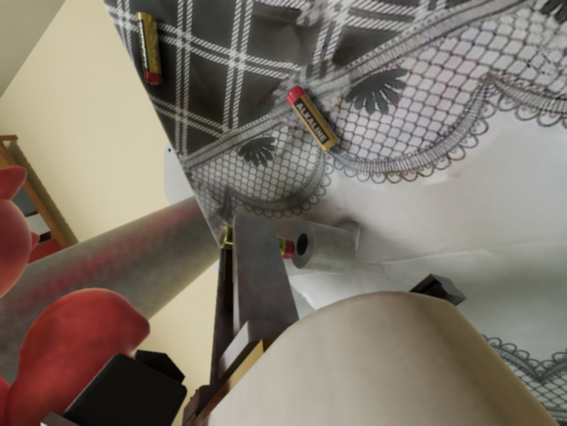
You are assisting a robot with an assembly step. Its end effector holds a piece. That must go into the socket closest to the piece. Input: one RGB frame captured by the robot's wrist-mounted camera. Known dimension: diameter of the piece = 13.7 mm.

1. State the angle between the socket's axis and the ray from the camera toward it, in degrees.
62
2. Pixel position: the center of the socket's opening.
(301, 244)
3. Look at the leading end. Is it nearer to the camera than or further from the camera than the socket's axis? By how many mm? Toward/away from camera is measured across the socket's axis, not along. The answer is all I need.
1 mm further
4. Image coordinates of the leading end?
(291, 250)
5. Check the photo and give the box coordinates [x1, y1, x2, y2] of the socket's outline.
[296, 233, 307, 255]
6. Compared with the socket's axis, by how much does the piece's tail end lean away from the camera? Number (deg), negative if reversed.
-5
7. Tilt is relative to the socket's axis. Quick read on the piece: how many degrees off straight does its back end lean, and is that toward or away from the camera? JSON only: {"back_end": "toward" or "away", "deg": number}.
{"back_end": "toward", "deg": 5}
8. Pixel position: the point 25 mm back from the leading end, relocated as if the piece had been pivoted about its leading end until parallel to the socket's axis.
(258, 244)
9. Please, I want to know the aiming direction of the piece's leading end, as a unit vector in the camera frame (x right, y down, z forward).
[0.86, 0.24, 0.46]
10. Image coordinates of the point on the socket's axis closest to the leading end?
(293, 242)
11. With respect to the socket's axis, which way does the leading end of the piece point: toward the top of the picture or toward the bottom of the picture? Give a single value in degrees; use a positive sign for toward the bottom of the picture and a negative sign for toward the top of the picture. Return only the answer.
+1
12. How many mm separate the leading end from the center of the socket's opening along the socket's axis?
7 mm
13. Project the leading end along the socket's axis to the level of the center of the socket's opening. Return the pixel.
(300, 251)
